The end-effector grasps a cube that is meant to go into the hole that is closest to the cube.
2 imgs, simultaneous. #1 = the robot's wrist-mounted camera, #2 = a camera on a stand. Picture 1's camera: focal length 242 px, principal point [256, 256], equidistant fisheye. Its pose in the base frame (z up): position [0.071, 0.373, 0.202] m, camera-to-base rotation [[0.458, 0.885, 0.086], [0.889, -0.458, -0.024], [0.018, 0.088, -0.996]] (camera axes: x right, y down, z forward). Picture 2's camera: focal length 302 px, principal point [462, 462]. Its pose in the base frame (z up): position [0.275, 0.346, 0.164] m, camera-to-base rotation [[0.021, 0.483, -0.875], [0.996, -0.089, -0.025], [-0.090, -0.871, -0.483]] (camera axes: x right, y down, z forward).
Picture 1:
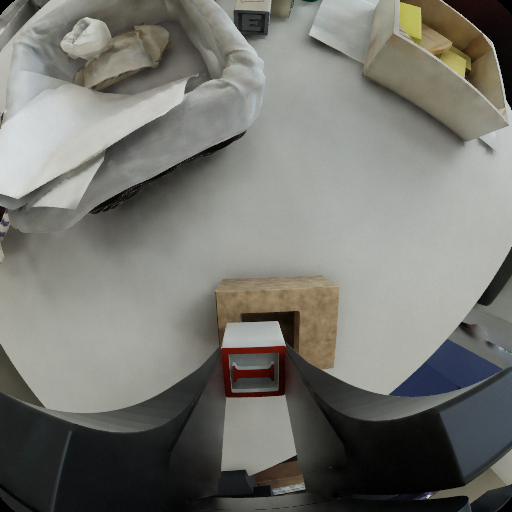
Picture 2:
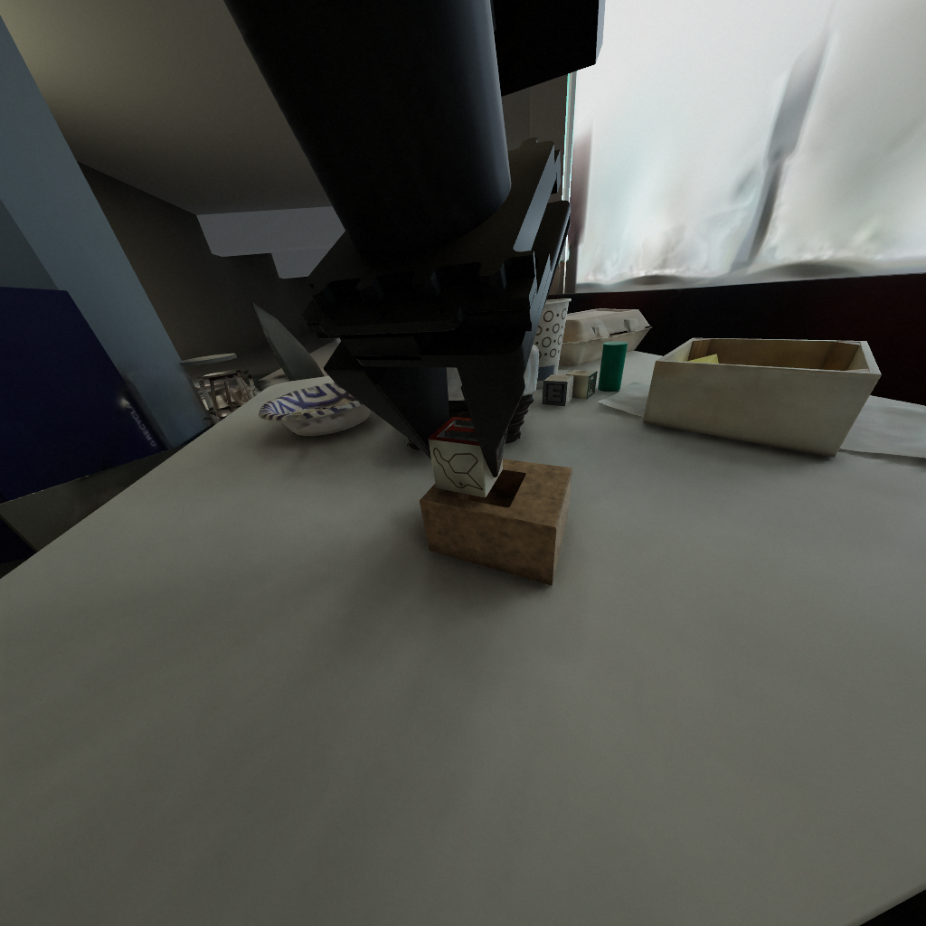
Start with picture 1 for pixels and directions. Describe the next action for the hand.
Move the cube 10.3 mm to the right. Then push it straight in.
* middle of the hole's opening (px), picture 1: [270, 339]
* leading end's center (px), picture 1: [253, 344]
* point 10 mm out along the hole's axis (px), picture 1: [271, 347]
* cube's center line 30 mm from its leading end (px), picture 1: [254, 373]
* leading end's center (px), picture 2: [470, 478]
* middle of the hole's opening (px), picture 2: [488, 484]
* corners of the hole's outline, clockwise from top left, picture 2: [471, 465], [526, 473], [509, 508], [447, 496]
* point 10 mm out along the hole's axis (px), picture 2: [487, 468]
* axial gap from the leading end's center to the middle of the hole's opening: 3.0 mm
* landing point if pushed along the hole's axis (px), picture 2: [470, 482]
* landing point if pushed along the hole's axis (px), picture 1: [253, 342]
